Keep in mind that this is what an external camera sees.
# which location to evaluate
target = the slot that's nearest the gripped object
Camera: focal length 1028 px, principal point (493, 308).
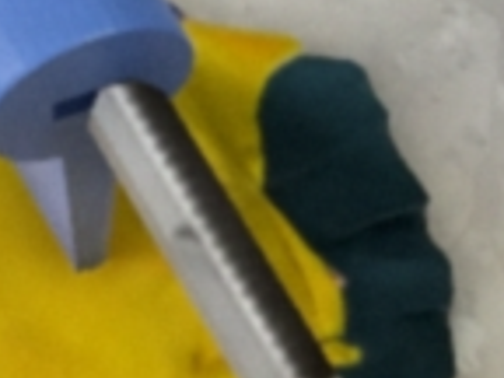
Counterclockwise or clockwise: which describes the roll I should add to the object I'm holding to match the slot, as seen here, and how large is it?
Counterclockwise, 8°.

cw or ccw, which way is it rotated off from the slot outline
cw

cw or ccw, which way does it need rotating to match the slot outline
ccw

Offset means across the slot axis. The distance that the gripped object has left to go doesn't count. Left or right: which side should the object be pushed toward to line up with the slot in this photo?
left

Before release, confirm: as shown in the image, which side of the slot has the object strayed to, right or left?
Right

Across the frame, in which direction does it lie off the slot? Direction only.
right

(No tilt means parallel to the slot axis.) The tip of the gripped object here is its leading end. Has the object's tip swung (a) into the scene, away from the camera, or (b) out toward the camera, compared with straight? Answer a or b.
a

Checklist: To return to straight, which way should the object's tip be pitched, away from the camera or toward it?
The tip should be pitched 3° toward the camera.
